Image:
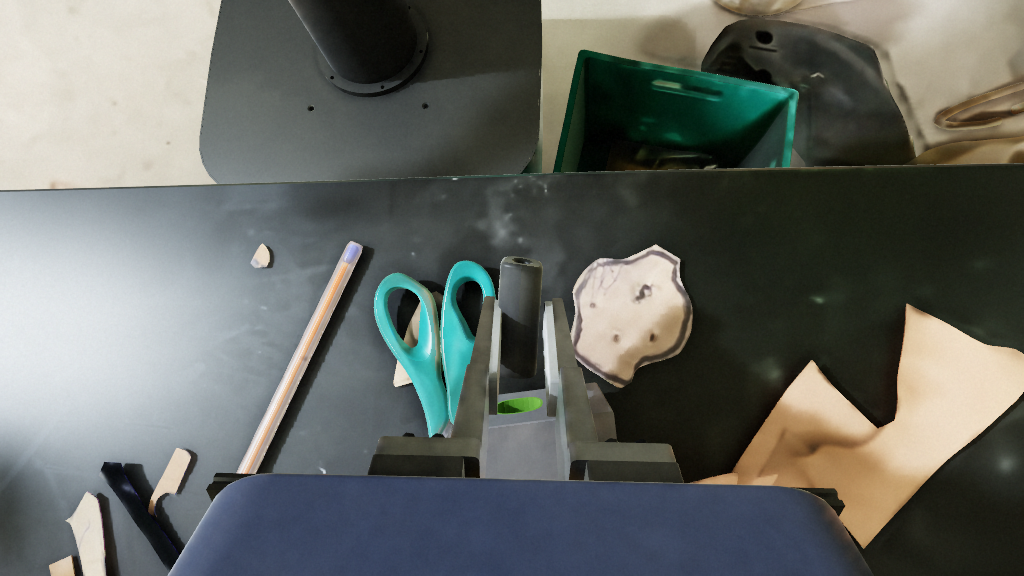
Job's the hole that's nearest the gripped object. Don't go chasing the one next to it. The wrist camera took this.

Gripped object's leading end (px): (514, 369)
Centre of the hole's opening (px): (518, 405)
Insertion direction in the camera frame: [0.13, 0.99, 0.10]
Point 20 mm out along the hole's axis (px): (512, 361)
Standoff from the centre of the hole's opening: 17.8 mm
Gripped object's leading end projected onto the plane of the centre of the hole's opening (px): (520, 409)

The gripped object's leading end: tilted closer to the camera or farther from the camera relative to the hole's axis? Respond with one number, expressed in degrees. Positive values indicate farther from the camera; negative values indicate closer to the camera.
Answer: +14.0

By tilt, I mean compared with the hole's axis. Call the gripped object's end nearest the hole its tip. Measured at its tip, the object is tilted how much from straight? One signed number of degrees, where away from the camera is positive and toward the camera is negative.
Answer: +14.0°

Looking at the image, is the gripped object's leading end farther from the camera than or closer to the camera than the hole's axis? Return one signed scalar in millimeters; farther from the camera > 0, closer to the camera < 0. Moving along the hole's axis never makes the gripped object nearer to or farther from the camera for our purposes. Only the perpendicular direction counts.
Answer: -5.7

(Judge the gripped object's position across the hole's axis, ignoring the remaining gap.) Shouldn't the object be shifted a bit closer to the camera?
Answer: No
